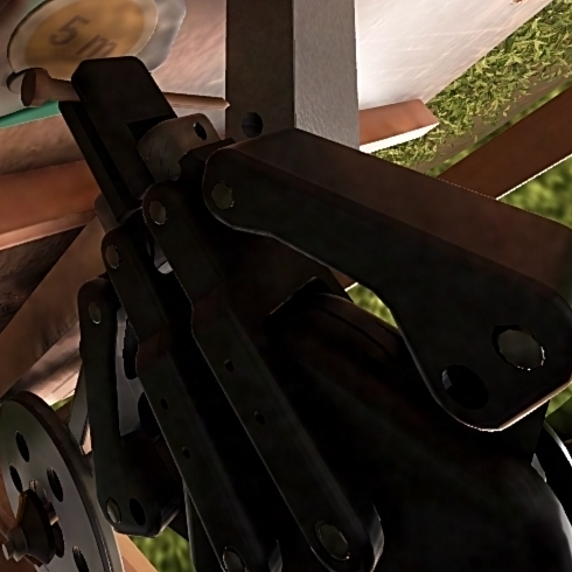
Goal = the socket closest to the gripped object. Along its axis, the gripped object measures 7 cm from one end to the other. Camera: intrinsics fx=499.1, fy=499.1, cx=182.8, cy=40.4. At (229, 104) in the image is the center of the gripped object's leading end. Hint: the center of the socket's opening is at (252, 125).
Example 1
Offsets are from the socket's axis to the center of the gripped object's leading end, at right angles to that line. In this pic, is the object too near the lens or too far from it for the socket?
Too near

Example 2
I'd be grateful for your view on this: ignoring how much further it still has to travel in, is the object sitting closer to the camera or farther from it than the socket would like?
closer

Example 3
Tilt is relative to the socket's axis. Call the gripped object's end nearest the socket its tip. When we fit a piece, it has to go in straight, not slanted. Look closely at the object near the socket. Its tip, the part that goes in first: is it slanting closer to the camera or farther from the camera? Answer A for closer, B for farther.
A

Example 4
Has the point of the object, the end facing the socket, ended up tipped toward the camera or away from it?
Toward the camera

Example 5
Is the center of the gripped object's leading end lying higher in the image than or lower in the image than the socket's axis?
higher
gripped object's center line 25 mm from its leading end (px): (171, 99)
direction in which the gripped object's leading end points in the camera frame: [0.77, 0.14, 0.62]
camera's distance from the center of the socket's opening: 18.8 cm
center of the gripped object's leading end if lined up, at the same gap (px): (221, 123)
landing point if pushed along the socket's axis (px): (259, 107)
